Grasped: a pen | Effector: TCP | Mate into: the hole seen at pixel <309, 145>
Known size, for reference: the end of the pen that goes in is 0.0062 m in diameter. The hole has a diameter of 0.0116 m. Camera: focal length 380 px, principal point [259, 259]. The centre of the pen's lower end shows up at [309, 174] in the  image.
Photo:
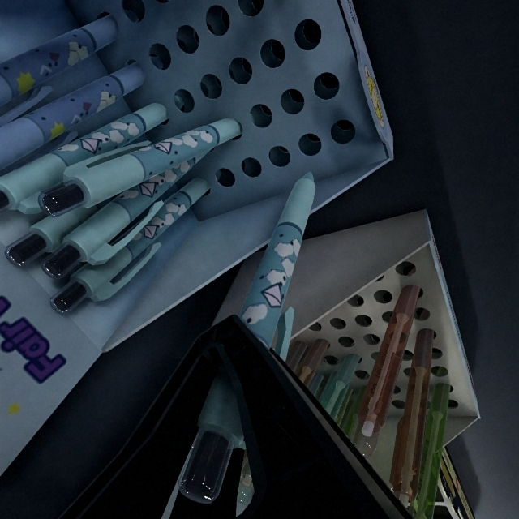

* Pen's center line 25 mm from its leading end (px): [300, 200]
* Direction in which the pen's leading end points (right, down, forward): [0.26, -0.61, 0.75]
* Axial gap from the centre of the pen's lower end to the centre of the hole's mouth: 18 mm
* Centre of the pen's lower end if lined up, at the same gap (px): [303, 159]
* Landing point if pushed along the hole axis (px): [315, 158]
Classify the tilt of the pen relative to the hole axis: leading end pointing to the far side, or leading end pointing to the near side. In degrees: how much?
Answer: 1° to the near side
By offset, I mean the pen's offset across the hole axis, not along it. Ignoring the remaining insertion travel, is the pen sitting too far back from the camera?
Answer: Yes.
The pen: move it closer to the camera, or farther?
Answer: Closer
